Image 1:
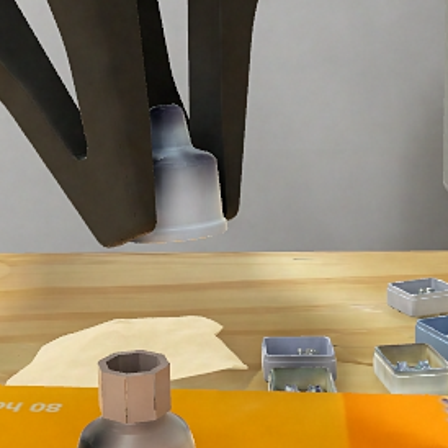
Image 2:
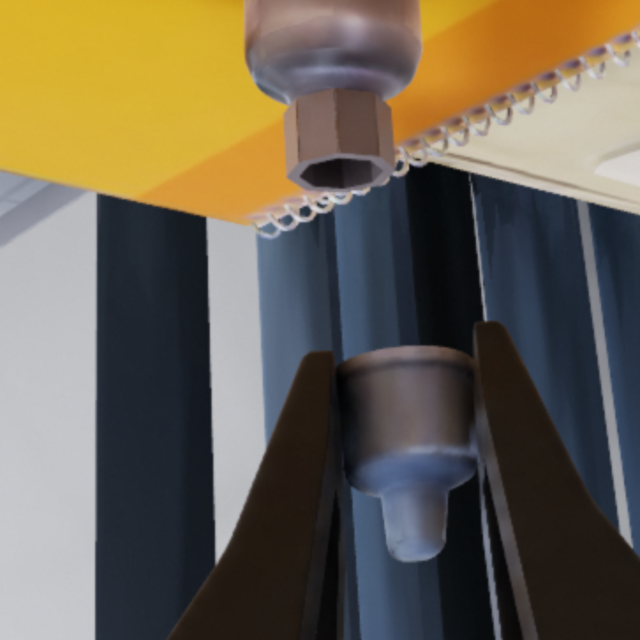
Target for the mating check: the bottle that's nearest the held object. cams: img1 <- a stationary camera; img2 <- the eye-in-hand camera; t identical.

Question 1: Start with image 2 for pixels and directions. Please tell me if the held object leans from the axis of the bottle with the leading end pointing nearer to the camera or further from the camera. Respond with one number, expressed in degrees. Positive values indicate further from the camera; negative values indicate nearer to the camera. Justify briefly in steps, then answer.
If it were straight, the held object would be seen about 77° from end-on
It's seen about 69° from end-on
Its rear end leans 77 - 69 = 8° nearer to the camera, so its leading end points further from the camera
=> 8
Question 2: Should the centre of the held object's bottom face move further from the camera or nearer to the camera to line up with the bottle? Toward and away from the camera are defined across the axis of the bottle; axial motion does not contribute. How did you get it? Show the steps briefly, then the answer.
Image 2: leading end at [403, 370], bottle at [341, 174]
Image 1: leading end at [177, 235], bottle at [133, 362]
Let g be the gap along the axis, d the offset away from image 2's camera, and s the offset to the right in image 2
s ≈ 5.7 mm
In image 2 it looks 23.7 mm out along the axis: 0.93 g + 0.37 d - 0.01 s = 23.7
In image 1 it looks 20.6 mm out along the axis: 0.93 g - 0.3 d + 0.18 s = 20.6
Solving: g = 23.1 mm, d = 6.2 mm
=> nearer
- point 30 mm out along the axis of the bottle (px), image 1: [127, 193]
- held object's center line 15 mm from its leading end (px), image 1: [168, 147]
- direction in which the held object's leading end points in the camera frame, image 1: [0.11, 0.99, 0.03]
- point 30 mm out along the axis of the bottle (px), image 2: [357, 423]
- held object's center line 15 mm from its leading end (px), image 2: [412, 495]
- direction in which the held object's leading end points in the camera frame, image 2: [-0.13, -0.88, 0.46]
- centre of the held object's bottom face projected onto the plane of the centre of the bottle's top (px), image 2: [389, 190]
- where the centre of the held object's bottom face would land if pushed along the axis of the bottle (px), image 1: [181, 366]
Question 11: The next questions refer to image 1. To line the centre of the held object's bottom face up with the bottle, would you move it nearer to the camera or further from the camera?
further
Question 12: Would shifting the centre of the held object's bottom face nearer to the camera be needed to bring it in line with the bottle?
no
